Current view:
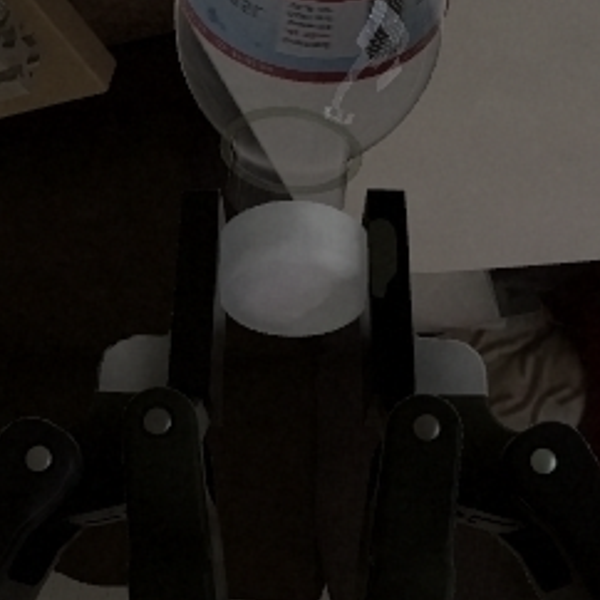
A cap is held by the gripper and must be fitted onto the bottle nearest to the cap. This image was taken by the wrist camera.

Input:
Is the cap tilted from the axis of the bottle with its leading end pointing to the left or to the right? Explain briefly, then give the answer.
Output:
Leading end at (294, 247)
10 mm back along its center line: (293, 293)
If it were straight, that would be at (288, 296)
The difference has a component of 4.4 px to the right
At about 5.62 px/mm, that's 4.4 / 5.62 = 0.8 mm
Its tail end leans asin(0.8 / 10) = 5° that way, so its leading end points to the left
Final answer: left
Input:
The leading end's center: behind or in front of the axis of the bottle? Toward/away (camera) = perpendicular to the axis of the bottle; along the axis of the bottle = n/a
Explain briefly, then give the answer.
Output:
Leading end at (294, 247), bottle at (285, 198)
Gap along the axis ≈ 8.8 mm
Pushed straight on, it lands at (298, 208)
Its miss has a component of 7.8 px away from the viewer
Scale that way ≈ 2.87 px/mm
Offset = 7.8 / 2.87 = 2.7 mm
Final answer: behind
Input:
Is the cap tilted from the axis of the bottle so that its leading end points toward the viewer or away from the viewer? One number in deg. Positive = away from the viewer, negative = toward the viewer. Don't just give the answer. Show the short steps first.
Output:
Leading end at (294, 247)
10 mm back along its center line: (293, 293)
If it were straight, that would be at (288, 296)
The difference has a component of 2.9 px toward the viewer
At about 2.48 px/mm, that's 2.9 / 2.48 = 1.2 mm
Its tail end leans asin(1.2 / 10) = 7° that way, so its leading end points away from the viewer
Final answer: 7
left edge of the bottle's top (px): (225, 190)
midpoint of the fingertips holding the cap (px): (294, 220)
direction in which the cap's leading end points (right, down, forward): [0.01, -0.79, 0.61]
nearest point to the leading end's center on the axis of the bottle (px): (279, 238)
